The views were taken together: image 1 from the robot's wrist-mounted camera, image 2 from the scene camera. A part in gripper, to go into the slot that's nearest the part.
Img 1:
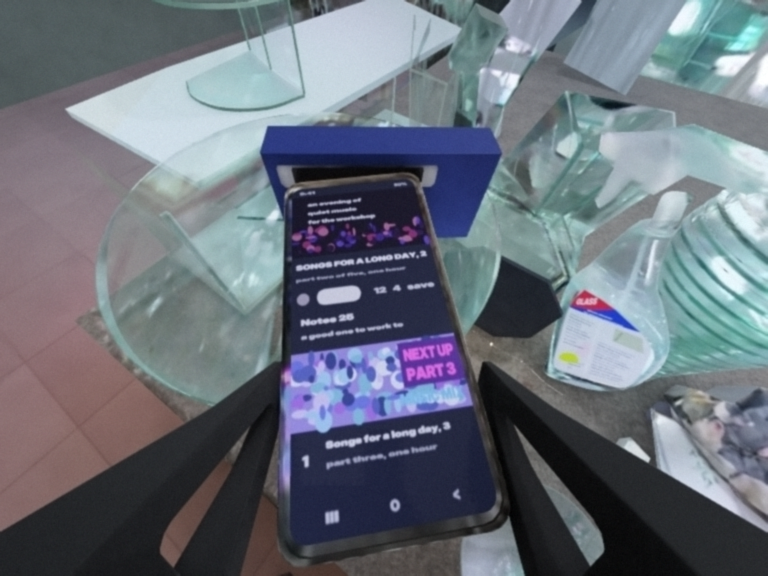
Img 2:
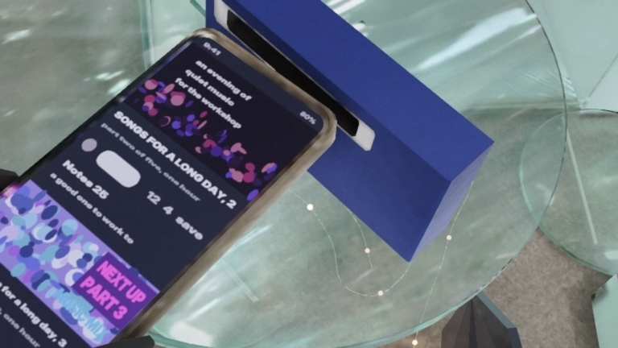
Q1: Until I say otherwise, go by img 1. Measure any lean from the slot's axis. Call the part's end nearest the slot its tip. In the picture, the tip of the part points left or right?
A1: left
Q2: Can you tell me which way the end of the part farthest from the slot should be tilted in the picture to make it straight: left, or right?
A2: Left
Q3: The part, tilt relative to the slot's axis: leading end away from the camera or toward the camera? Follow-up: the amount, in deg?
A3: Toward, 4°
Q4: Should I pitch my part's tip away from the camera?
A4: Yes.
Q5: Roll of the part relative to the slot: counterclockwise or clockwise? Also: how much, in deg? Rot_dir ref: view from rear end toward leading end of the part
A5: Counterclockwise, 2°
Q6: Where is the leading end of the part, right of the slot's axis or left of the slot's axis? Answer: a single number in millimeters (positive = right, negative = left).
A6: -3.3
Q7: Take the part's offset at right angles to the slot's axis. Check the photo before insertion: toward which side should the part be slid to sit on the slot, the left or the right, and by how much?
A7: The right, 3.3 mm
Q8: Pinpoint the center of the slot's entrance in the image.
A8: (359, 176)
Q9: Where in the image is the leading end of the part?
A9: (353, 184)
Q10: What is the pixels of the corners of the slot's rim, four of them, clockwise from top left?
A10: (290, 167), (424, 167), (421, 185), (295, 185)
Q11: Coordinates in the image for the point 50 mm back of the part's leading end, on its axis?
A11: (362, 259)
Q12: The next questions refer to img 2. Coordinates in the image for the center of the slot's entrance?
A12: (289, 72)
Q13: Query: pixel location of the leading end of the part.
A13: (273, 75)
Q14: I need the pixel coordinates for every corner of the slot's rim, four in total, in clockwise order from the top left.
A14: (227, 8), (359, 121), (354, 139), (226, 27)
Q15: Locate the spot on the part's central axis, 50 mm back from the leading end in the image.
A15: (183, 158)
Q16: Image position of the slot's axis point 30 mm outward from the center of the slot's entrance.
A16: (233, 112)
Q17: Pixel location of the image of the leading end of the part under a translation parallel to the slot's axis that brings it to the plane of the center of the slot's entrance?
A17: (283, 68)
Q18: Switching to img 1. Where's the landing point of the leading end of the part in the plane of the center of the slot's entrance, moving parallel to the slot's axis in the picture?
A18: (353, 177)
